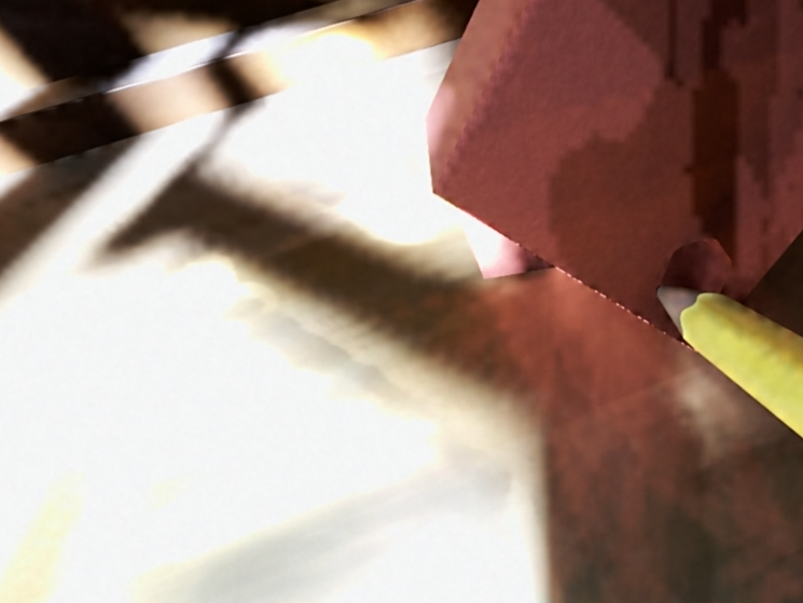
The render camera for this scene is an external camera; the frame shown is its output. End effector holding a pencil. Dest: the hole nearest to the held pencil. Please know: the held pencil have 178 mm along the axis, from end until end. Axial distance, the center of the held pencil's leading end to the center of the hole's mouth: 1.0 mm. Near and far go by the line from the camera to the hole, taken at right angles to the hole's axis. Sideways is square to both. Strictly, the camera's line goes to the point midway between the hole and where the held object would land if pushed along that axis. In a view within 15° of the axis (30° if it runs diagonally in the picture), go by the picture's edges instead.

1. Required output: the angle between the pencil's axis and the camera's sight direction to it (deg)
26°

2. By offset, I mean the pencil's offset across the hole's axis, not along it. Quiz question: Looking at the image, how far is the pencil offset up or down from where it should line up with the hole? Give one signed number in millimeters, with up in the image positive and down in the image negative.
-5 mm

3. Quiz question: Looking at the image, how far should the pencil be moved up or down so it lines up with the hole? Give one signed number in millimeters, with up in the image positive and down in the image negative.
+5 mm

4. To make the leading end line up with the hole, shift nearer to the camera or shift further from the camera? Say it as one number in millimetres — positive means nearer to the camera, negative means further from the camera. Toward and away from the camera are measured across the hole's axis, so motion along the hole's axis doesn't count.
-4

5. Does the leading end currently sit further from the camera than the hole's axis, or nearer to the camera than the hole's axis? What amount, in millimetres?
Nearer, 4 mm

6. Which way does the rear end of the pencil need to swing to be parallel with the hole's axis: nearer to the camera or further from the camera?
Further

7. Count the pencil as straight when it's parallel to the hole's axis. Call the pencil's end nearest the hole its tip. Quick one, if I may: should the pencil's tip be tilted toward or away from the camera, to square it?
Toward

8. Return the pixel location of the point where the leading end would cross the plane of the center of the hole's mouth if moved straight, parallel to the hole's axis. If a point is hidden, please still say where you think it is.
(658, 287)

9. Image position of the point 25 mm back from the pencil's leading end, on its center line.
(743, 346)

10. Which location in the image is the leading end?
(660, 289)

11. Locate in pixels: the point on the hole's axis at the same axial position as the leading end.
(699, 278)

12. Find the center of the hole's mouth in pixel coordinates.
(696, 276)
